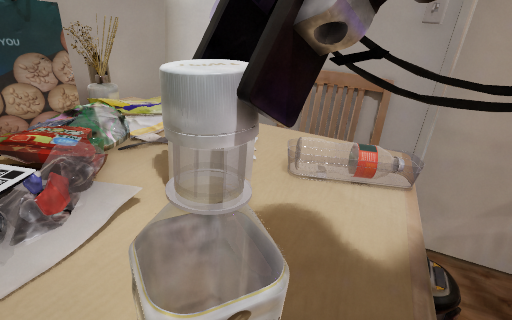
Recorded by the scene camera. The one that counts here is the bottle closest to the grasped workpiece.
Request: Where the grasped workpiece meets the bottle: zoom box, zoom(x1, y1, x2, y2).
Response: zoom(150, 50, 290, 190)
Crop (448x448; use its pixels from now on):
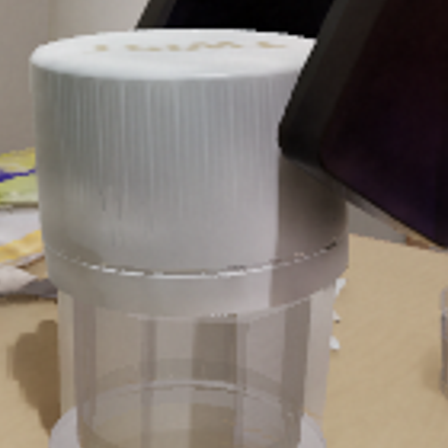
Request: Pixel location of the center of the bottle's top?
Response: [194, 278]
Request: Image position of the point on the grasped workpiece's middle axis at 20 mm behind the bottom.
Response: [188, 64]
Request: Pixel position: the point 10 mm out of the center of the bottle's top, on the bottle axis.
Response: [196, 189]
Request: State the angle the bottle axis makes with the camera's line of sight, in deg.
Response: 70.2 degrees
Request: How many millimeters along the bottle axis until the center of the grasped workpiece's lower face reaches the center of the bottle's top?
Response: 3.1 mm
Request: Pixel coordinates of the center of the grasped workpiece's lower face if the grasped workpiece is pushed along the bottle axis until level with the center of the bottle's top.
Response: [199, 284]
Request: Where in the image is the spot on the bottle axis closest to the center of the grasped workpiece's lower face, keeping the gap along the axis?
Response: [195, 252]
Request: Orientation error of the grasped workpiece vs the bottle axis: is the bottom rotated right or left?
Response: right
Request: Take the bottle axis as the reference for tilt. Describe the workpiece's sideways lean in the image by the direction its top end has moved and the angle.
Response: Left, 4.9°
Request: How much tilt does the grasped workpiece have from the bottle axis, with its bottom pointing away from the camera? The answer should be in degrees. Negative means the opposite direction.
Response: 1.4
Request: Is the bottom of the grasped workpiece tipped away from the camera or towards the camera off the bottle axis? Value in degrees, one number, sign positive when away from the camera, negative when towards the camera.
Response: 1.4
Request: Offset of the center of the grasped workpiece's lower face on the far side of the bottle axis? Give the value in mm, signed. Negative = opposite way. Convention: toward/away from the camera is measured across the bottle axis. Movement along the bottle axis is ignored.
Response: -1.6
